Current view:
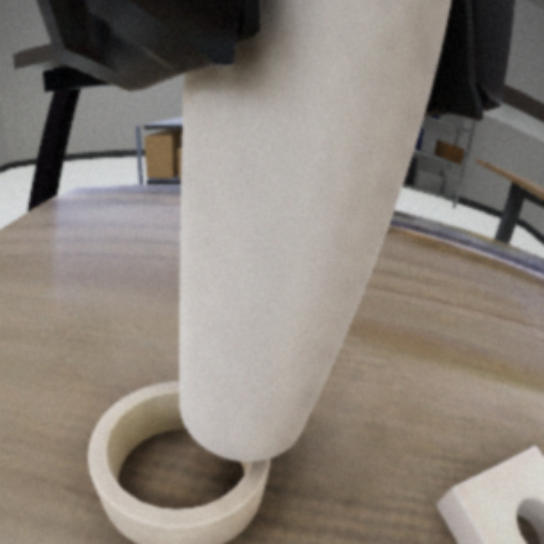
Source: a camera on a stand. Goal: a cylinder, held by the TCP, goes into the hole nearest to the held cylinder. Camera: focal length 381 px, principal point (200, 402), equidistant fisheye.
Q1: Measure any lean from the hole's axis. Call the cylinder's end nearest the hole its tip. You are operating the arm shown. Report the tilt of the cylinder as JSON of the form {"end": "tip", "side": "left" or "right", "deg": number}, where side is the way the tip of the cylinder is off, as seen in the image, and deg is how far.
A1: {"end": "tip", "side": "left", "deg": 3}
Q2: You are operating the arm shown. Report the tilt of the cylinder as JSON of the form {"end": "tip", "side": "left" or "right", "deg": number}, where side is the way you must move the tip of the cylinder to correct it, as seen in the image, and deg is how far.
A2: {"end": "tip", "side": "right", "deg": 3}
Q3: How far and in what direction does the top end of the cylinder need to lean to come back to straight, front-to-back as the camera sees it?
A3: 7° away from the camera
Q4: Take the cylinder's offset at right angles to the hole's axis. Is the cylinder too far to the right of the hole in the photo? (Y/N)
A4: Y
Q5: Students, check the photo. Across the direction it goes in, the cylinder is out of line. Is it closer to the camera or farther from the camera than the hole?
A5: Farther
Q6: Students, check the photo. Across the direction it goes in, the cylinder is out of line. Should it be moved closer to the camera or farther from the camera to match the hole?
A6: Closer
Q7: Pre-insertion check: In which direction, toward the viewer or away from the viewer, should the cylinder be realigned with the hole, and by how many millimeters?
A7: Toward the viewer, 9.0 mm
